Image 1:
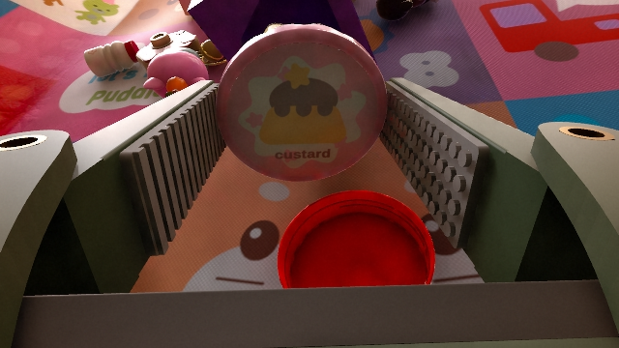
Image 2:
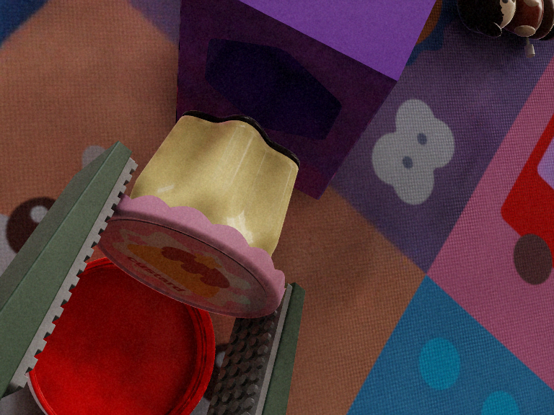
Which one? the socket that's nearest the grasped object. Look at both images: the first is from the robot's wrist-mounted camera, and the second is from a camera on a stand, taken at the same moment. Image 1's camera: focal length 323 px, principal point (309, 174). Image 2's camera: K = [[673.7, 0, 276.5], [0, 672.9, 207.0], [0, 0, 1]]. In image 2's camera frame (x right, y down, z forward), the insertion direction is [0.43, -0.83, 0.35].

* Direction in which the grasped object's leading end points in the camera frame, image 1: [-0.09, -0.65, 0.76]
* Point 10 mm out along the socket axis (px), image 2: (256, 116)

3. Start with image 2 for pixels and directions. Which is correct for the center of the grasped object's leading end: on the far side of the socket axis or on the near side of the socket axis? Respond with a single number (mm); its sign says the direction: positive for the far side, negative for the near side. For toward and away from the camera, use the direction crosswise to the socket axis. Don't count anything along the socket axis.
-0.7
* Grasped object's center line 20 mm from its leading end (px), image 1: (299, 88)
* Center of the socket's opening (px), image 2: (270, 92)
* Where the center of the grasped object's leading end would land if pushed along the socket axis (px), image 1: (293, 42)
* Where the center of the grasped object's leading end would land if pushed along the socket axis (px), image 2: (271, 91)
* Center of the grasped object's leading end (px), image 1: (296, 68)

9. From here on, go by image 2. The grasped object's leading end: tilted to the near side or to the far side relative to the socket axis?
Far side

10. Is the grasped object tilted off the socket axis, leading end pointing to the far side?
Yes

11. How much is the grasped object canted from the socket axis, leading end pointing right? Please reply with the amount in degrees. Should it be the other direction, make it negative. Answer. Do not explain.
-3

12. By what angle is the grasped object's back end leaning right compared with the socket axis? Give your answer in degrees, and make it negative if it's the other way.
3
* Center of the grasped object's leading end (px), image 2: (238, 150)
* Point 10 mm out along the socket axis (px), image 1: (294, 54)
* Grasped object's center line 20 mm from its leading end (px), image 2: (213, 203)
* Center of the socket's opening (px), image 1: (293, 43)

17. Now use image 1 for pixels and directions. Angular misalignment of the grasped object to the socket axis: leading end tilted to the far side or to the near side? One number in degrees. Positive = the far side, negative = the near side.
8

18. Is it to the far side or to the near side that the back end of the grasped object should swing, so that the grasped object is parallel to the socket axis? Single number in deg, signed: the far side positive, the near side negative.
8
